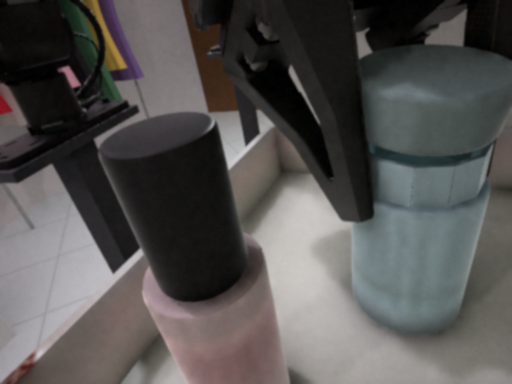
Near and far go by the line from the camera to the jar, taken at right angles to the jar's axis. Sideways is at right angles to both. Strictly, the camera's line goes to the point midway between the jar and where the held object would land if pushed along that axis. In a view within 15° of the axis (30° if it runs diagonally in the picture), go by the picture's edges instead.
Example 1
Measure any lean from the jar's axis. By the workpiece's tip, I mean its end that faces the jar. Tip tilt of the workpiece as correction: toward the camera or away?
As correction, the tip should be tilted 5.8° toward the camera.

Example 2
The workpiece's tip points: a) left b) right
a

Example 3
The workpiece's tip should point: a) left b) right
b

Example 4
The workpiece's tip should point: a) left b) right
b

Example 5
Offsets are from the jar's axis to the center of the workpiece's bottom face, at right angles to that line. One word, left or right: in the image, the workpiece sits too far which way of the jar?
left

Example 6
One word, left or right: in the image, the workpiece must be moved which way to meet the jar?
right

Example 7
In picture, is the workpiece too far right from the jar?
No

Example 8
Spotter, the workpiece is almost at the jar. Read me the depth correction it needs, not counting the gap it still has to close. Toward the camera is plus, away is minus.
+3.4 mm
